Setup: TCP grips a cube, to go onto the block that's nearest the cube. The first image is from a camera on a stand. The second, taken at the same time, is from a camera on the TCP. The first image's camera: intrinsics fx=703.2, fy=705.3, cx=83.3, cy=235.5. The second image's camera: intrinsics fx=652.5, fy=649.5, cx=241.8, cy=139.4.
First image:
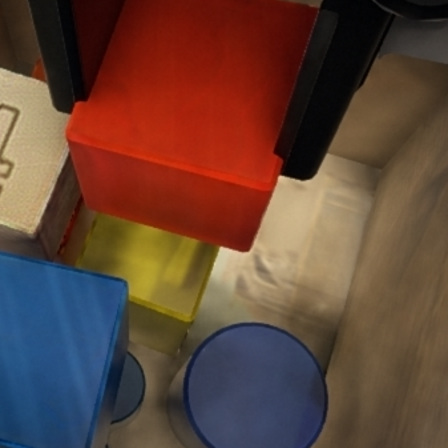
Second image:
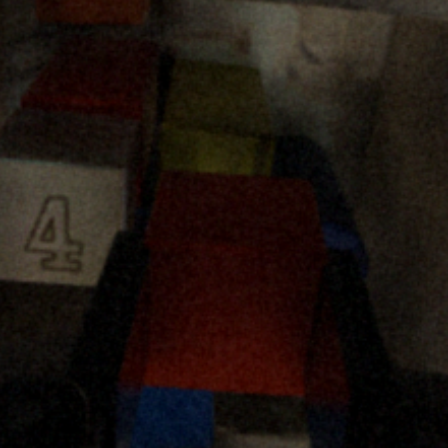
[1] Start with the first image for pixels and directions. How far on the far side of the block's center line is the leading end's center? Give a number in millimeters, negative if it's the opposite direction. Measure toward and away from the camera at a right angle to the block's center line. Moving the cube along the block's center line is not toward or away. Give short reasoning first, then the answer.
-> The first image: leading end at [188, 156], block at [153, 240]
The second image: leading end at [232, 237], block at [212, 181]
Let g be the gap along the axis, d the offset away from the first image's camera, and s the offset to the right in the first image
s ≈ 4.3 mm
In the first image it looks 14.9 mm out along the axis: 0.29 g + 0.95 d - 0.05 s = 14.9
In the second image it looks 11.1 mm out along the axis: 0.46 g - 0.89 d - 0.07 s = 11.1
Solving: g = 34.9 mm, d = 5.2 mm
Final answer: 5.2
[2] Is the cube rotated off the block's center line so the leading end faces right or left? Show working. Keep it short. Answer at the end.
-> Leading end at [188, 156]
20 mm back along its center line: [193, 97]
If it were straight, that would be at [200, 100]
The difference has a component of 7.3 px left
At about 6.97 px/mm, that's 7.3 / 6.97 = 1.0 mm
Its tail end leans asin(1.0 / 20) = 3° that way, so its leading end points right
Final answer: Right
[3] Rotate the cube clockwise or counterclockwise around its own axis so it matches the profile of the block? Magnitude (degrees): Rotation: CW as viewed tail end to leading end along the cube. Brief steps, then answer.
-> Across its leading end, its midline runs from [110, 136] to [271, 178]
Matched to the block, that would run from [111, 132] to [270, 182]
So it's rolled about 3° counterclockwise
Final answer: Clockwise, 3°
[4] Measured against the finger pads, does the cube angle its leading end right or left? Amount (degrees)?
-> 0°
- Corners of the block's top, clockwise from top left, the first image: [115, 163], [236, 204], [193, 323], [68, 277]
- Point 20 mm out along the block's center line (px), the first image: [156, 209]
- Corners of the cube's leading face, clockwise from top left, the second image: [162, 166], [313, 178], [296, 301], [158, 291]
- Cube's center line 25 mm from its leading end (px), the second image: [228, 317]
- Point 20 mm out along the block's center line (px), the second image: [213, 222]
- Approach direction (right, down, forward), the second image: [-0.04, -0.40, 0.92]
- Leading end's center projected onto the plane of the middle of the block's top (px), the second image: [228, 161]
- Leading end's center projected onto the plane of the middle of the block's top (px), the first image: [176, 221]
